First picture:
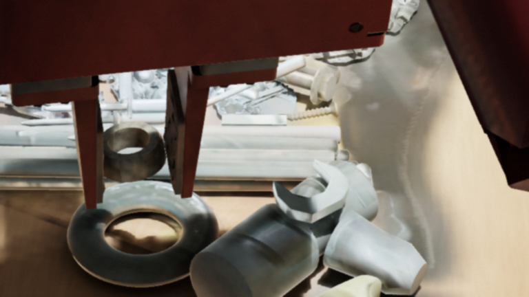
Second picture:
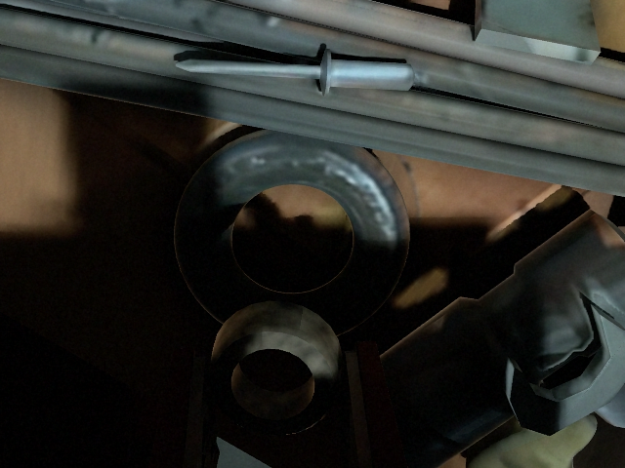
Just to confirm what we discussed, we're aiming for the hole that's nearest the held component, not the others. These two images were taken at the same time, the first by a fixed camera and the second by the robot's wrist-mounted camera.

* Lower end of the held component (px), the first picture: x=131, y=160
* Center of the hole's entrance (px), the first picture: x=142, y=222
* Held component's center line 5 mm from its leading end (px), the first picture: x=129, y=148
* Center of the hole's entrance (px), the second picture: x=292, y=249
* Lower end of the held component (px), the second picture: x=277, y=358
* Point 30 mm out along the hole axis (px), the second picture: x=294, y=319
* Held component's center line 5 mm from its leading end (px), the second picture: x=274, y=374
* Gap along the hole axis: 32.6 mm
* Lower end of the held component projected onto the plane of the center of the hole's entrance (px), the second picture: x=278, y=276
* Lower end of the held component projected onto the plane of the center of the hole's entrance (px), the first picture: x=135, y=235
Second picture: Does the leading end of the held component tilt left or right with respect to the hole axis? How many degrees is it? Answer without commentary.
Right, 5°
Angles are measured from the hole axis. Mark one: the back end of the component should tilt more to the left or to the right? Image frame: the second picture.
right
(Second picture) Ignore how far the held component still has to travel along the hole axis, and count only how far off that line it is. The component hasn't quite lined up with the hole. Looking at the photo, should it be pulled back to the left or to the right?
It should be pulled back to the right.
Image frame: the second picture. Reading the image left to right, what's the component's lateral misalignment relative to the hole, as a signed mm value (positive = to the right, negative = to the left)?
-3.1 mm
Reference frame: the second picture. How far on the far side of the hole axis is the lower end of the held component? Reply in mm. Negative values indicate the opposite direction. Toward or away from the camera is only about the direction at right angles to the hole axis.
6.4
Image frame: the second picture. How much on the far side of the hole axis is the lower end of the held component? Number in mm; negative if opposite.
6.4
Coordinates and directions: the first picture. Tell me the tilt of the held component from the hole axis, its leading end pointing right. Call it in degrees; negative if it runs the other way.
5
